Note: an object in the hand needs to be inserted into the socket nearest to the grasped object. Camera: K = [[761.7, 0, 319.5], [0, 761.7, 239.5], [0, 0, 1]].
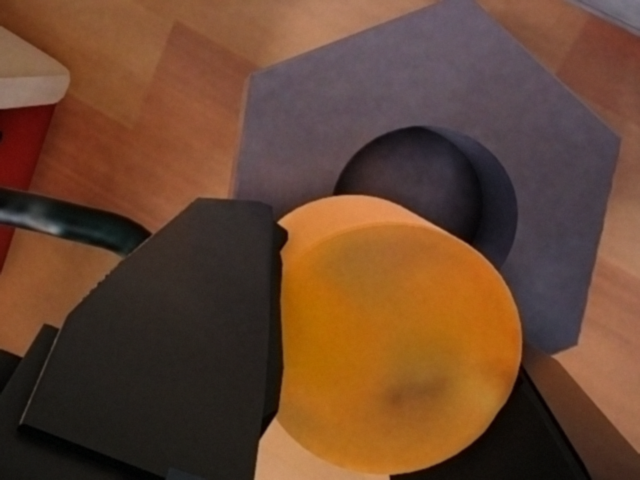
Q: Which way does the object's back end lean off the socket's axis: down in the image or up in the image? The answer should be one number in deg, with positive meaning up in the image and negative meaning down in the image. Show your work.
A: Leading end at [350, 291]
20 mm back along its center line: [383, 337]
If it were straight, that would be at [383, 334]
The difference has a component of 3.3 px down in the image
At about 9.24 px/mm, that's 3.3 / 9.24 = 0.4 mm
Its back end leans asin(0.4 / 20) = 1° that way, so its leading end points up in the image
So: -1
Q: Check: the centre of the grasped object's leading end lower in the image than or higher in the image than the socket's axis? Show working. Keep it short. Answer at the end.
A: Leading end at [350, 291], socket at [425, 217]
Gap along the axis ≈ 10.9 mm
Pushed straight in, it lands at [337, 274]
Its miss has a component of 55.0 px down in the image
Scale that way ≈ 6.81 px/mm
Offset = 55.0 / 6.81 = 8.1 mm
So: Lower
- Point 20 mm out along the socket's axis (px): [470, 239]
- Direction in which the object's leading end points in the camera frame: [-0.13, -0.18, 0.98]
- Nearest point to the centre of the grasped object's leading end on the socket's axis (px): [447, 228]
